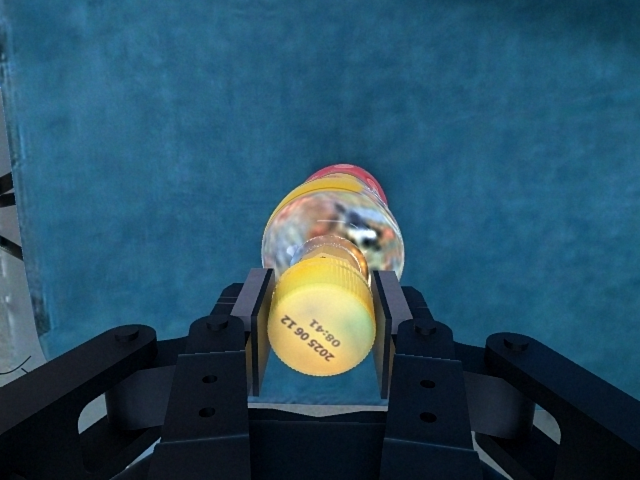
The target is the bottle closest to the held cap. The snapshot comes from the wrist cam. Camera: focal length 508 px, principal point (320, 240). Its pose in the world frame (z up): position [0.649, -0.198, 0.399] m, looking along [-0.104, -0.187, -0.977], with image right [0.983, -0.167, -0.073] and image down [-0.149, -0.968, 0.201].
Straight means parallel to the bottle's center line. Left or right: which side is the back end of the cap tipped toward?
Right
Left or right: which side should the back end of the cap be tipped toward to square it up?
Left
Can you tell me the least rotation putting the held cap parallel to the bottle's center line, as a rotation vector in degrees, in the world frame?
[-12, -1, 0]
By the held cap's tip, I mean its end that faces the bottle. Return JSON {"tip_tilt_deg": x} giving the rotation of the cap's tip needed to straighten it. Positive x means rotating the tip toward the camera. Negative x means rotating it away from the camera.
{"tip_tilt_deg": -11}
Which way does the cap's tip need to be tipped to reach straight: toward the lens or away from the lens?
Away from the lens, by 11°.
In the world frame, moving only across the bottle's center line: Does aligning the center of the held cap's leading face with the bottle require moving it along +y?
no
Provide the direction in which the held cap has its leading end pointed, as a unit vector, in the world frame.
[-0.02, 0.21, -0.98]
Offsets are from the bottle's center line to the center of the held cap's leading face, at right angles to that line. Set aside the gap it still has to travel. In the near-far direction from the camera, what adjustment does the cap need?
Move it farther from the camera.
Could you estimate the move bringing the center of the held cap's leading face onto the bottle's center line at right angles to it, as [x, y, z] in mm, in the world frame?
[-1.7, -4.7, 0.0]
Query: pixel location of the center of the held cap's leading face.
(322, 303)
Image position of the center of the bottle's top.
(326, 285)
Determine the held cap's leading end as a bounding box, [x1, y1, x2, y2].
[271, 257, 372, 345]
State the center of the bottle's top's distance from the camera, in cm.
18.9 cm
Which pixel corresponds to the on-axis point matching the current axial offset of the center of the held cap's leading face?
(319, 318)
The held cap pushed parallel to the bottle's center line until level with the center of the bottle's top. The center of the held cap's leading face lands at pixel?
(328, 273)
